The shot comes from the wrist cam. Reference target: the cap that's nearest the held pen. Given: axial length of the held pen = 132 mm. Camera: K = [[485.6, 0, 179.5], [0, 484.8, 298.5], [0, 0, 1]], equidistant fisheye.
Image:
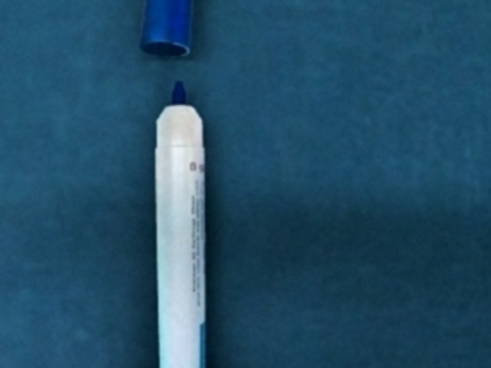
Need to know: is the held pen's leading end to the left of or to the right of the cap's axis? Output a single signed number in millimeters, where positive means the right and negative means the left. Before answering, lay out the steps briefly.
Leading end at x=178, y=81, cap at x=164, y=49
Gap along the axis ≈ 10.0 mm
Pushed straight in, it lands at x=181, y=50
Its miss has a component of 17.4 px to the right
Scale that way ≈ 3.38 px/mm
Offset = 17.4 / 3.38 = 5.1 mm
So: +5.1
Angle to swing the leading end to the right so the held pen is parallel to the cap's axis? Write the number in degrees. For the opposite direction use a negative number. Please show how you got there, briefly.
Leading end at x=178, y=81
50 mm back along its center line: x=181, y=249
If it were straight, that would be at x=165, y=248
The difference has a component of 16.0 px to the right
At about 3.39 px/mm, that's 16.0 / 3.39 = 4.7 mm
Its back end leans asin(4.7 / 50) = 5° that way, so its leading end points to the left
So: +5
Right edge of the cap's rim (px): x=187, y=51
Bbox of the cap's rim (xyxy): [141, 42, 187, 56]
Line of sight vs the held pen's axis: 77°
